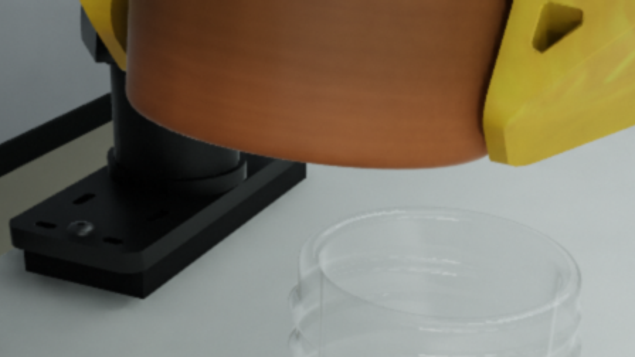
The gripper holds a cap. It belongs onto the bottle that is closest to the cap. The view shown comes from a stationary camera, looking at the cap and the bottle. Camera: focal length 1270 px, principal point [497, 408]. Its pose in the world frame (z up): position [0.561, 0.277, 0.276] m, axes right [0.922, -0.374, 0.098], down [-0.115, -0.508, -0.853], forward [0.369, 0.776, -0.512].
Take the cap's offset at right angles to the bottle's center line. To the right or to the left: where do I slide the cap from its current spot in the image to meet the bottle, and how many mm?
To the right, 17.2 mm
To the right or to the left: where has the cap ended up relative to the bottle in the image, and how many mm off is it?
To the left, 17.2 mm
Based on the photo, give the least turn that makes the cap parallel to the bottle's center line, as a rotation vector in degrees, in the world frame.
[5, -6, 0]
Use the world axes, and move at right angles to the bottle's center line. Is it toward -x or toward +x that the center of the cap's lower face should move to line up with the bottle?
+x
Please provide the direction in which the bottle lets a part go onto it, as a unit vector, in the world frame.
[0.00, 0.00, -1.00]
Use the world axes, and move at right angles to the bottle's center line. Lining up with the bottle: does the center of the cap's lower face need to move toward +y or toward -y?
-y
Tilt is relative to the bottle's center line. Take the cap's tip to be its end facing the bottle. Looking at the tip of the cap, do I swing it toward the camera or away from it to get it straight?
Away
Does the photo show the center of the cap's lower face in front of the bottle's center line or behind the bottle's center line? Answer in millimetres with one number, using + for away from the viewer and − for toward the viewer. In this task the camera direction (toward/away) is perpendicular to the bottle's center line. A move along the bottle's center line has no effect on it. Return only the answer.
22.2
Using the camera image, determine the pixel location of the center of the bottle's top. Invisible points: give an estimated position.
[442, 258]
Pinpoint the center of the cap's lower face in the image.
[316, 122]
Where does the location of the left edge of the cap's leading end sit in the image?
[128, 95]
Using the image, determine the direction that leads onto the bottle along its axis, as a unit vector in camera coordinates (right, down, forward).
[-0.10, 0.85, 0.51]
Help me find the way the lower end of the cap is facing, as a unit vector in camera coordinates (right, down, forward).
[-0.16, 0.90, 0.40]
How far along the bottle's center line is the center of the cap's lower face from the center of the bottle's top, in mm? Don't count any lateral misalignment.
8.8 mm
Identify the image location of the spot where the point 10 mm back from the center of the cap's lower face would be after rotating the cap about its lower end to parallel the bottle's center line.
[317, 47]
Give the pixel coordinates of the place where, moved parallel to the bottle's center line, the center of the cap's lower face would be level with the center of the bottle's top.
[314, 183]
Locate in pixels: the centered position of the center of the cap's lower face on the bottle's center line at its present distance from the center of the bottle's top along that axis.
[447, 192]
